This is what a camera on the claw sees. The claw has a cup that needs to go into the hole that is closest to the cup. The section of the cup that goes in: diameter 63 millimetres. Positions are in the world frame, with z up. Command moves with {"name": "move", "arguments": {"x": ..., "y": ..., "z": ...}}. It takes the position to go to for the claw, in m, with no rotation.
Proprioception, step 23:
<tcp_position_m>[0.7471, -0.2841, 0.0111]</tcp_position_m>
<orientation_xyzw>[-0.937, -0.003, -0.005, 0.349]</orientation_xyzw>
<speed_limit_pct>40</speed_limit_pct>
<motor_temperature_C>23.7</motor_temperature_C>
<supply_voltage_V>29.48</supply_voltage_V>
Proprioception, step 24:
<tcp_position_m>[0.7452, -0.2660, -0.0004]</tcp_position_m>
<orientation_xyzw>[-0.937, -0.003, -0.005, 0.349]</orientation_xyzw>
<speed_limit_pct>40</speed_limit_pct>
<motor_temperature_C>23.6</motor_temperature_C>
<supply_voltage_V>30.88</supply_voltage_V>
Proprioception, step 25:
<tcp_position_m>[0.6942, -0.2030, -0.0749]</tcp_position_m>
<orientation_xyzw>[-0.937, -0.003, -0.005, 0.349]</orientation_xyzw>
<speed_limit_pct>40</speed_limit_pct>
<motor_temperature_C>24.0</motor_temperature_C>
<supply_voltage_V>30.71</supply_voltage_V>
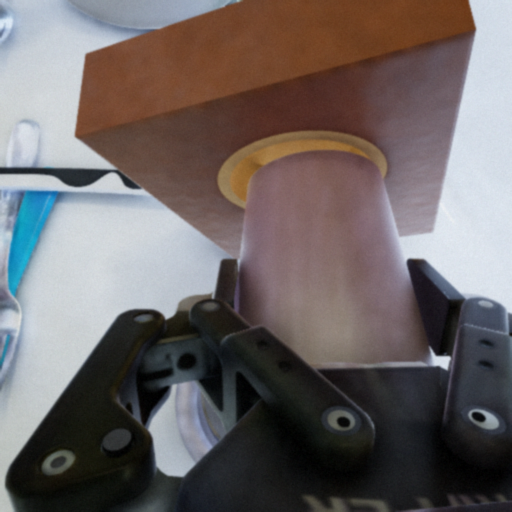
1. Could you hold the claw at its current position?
{"name": "move", "arguments": {"x": 0.6942, "y": -0.2030, "z": -0.0749}}
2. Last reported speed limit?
40%
